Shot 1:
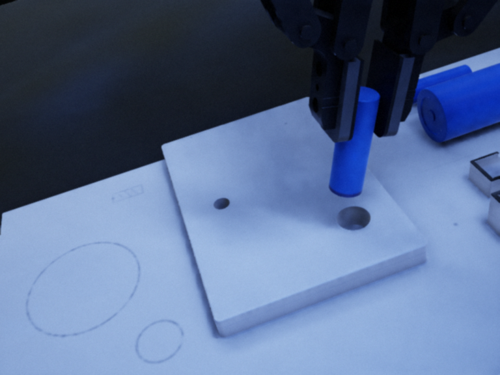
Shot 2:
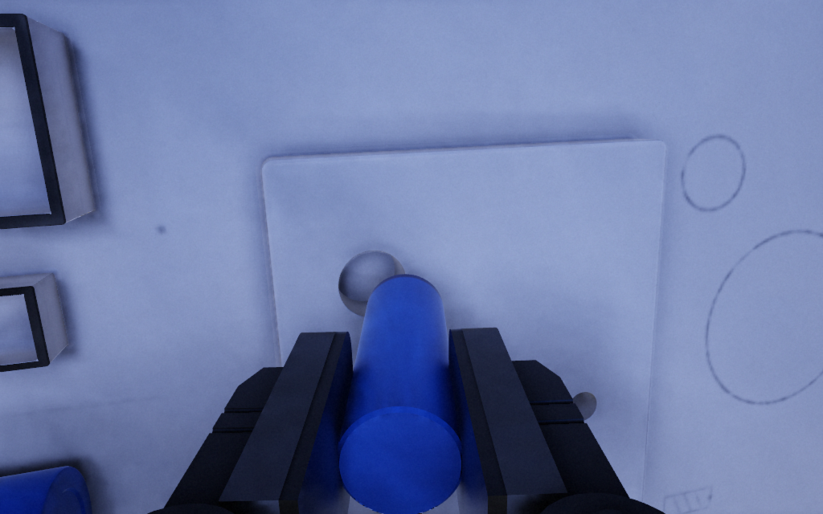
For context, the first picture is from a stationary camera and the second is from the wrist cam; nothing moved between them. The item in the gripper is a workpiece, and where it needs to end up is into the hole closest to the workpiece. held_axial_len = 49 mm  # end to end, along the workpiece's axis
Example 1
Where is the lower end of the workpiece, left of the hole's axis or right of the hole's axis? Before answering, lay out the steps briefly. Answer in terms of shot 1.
Leading end at (345, 188), hole at (353, 217)
Gap along the axis ≈ 21.4 mm
Pushed straight in, it lands at (348, 219)
Its miss has a component of 5.4 px left
Scale that way ≈ 2.01 px/mm
Offset = 5.4 / 2.01 = 2.7 mm
Answer: Left
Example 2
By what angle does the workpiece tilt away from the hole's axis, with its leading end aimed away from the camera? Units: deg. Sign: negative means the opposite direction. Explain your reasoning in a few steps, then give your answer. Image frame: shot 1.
If it were straight, the workpiece would be seen about 48° from end-on
It's seen about 57° from end-on
Its back end leans 57 - 48 = 9° farther from the camera, so its leading end points closer to the camera
Answer: -9
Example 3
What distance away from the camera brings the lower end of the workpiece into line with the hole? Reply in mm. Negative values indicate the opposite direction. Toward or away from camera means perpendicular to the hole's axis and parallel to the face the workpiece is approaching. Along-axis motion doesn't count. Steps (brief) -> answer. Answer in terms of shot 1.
Shot 1: leading end at (345, 188), hole at (353, 217)
Shot 2: leading end at (405, 309), hole at (373, 284)
Let g be the gap along the axis, d the offset away from shot 1's camera, and s the offset to the right in shot 1
s ≈ -2.7 mm
In shot 1 it looks 14.1 mm out along the axis: 0.7 g + 0.71 d = 14.1
In shot 2 it looks 2.6 mm across the axis (right is positive): -0.78 d - 0.63 s = 2.6
Solving: g = 21.3 mm, d = -1.2 mm
Answer: 1.2
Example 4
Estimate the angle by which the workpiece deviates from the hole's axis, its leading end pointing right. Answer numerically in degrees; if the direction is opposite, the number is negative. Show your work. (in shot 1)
Leading end at (345, 188)
30 mm back along its center line: (354, 133)
If it were straight, that would be at (341, 138)
The difference has a component of 14.1 px right
At about 2.29 px/mm, that's 14.1 / 2.29 = 6.2 mm
Its back end leans asin(6.2 / 30) = 12° that way, so its leading end points left
Answer: -12
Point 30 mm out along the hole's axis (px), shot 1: (349, 173)
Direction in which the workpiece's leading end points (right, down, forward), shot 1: [-0.04, 0.83, 0.56]
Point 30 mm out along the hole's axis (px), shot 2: (400, 326)
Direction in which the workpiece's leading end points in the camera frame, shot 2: [0.00, -0.29, 0.96]
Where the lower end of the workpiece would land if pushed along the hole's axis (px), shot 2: (384, 282)
